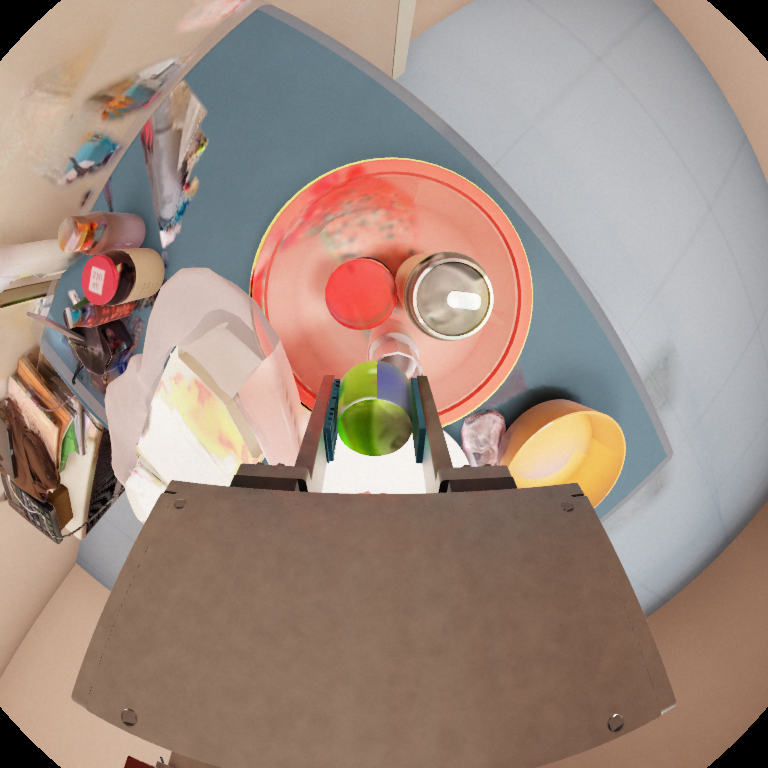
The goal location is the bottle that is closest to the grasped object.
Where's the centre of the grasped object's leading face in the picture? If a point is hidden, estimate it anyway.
(375, 391)

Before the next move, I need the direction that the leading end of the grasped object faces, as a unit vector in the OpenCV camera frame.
[-0.01, -0.53, 0.85]

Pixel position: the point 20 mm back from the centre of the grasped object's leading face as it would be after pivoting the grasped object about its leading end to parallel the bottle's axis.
(375, 405)

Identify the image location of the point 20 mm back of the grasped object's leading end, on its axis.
(374, 412)

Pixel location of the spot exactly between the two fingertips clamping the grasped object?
(375, 393)

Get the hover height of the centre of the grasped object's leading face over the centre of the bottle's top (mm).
22

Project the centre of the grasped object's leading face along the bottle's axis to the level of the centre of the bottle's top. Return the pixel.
(375, 378)

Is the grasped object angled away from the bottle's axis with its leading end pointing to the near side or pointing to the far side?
near side

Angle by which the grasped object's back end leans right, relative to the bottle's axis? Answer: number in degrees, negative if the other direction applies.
-1

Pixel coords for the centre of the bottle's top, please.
(396, 378)
